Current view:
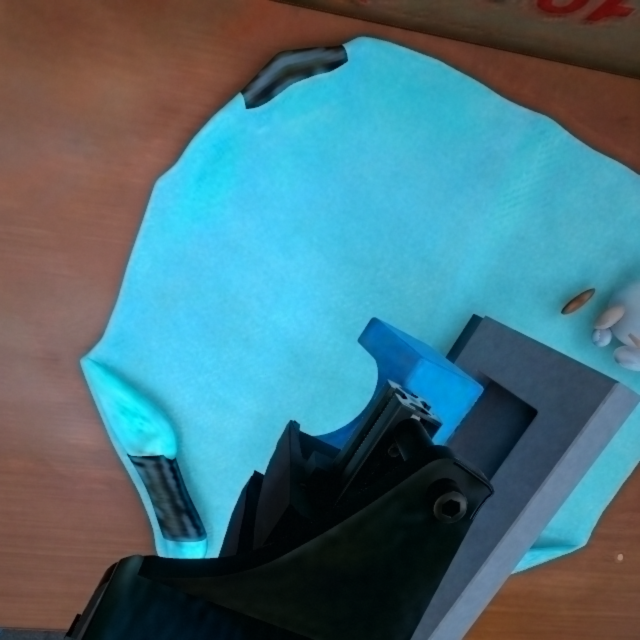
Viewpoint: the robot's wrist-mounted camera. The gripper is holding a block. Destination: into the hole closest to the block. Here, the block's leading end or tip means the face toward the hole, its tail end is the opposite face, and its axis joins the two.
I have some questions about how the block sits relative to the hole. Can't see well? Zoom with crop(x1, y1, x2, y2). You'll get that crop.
crop(300, 300, 640, 640)
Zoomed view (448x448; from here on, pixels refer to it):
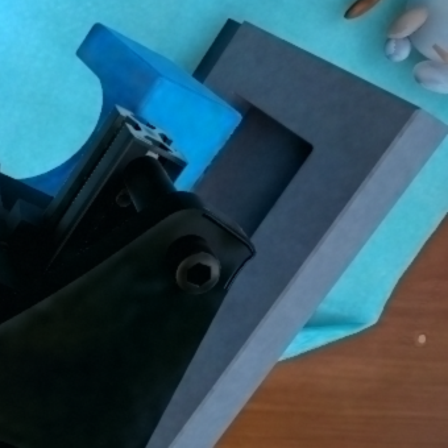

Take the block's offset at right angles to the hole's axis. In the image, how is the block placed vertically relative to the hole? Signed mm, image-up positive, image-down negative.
+1 mm

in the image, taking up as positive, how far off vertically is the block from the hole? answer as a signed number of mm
+1 mm

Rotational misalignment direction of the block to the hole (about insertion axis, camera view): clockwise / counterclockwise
clockwise

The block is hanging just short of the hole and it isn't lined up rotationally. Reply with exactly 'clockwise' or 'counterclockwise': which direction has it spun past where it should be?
clockwise

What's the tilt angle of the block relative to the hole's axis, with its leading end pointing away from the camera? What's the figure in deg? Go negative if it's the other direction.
3

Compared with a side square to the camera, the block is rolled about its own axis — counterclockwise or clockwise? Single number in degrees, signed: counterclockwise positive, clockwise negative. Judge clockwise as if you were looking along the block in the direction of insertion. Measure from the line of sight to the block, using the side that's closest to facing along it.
-24
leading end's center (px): (139, 177)
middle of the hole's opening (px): (208, 204)
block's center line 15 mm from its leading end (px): (99, 163)
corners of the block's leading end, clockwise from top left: (171, 59), (246, 117), (103, 308), (55, 224)
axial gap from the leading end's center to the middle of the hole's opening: 29 mm
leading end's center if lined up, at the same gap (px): (138, 180)
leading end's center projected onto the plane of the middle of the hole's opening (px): (208, 202)
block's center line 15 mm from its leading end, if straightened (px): (96, 162)
